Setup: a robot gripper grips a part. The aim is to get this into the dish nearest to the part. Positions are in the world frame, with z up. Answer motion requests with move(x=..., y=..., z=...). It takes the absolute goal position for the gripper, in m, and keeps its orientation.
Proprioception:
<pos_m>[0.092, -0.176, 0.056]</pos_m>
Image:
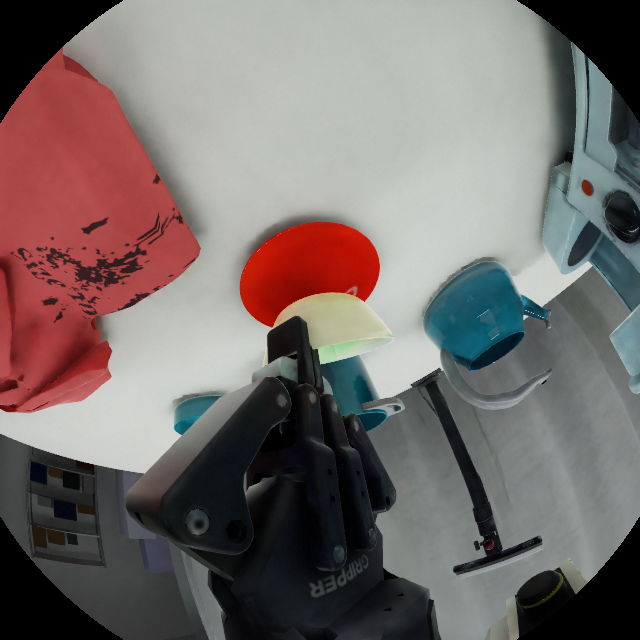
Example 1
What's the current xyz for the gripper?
[0.092, -0.176, 0.056]
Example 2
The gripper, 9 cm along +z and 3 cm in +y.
move(x=0.092, y=-0.146, z=0.146)
